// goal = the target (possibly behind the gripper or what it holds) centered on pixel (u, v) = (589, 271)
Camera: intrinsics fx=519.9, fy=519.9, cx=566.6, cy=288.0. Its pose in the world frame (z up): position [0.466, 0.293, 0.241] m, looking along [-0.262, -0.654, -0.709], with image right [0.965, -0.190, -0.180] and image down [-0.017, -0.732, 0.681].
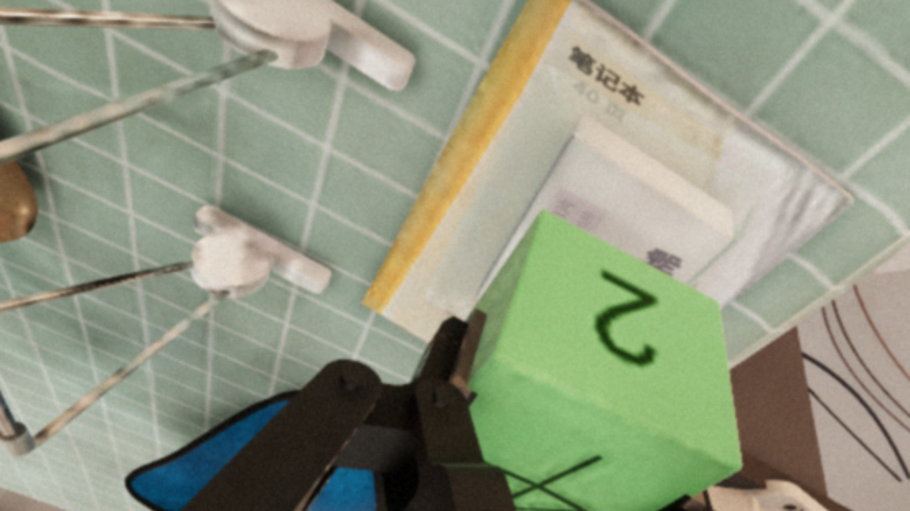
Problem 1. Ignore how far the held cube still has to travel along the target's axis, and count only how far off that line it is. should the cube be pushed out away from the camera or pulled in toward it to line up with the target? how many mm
pushed out away from the camera, 11.8 mm

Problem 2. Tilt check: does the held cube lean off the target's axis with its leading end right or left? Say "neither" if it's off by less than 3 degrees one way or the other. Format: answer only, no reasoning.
neither

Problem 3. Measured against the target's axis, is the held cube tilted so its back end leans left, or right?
right

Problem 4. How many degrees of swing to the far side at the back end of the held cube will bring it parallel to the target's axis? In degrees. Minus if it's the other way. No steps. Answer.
+5

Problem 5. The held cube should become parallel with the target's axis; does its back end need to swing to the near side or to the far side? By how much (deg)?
far side, 5 degrees

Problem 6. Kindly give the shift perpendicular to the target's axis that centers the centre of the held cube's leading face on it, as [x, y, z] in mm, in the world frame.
[-3.5, -11.3, 0.0]

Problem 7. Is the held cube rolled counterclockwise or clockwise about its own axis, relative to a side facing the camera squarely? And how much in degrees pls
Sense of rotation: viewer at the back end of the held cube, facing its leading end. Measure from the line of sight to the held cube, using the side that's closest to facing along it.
clockwise, 25 degrees

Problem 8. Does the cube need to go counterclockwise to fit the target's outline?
Yes

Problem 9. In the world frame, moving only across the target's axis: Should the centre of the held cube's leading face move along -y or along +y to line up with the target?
-y

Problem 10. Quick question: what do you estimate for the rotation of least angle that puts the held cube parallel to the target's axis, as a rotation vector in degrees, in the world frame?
[4, -4, 0]

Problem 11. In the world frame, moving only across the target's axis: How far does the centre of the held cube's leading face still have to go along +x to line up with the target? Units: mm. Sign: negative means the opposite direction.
-3.5
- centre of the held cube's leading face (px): (577, 319)
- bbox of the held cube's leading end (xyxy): [454, 198, 720, 408]
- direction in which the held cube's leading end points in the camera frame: [0.13, -0.63, 0.77]
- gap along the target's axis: 39.7 mm
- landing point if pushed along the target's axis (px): (593, 250)
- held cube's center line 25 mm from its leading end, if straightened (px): (564, 375)
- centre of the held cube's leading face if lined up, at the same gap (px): (573, 340)
